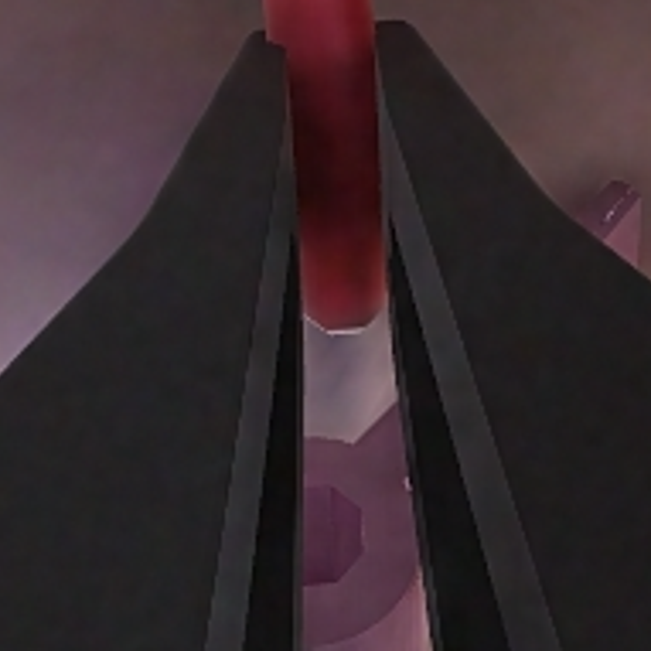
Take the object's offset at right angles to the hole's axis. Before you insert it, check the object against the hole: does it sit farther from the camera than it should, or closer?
Closer

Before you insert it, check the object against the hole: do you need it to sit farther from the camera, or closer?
Farther

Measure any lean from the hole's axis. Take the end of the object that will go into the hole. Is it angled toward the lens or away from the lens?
Away from the lens

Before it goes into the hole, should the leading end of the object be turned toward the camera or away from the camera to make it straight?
toward

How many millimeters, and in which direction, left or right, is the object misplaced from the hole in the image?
4.1 mm, right
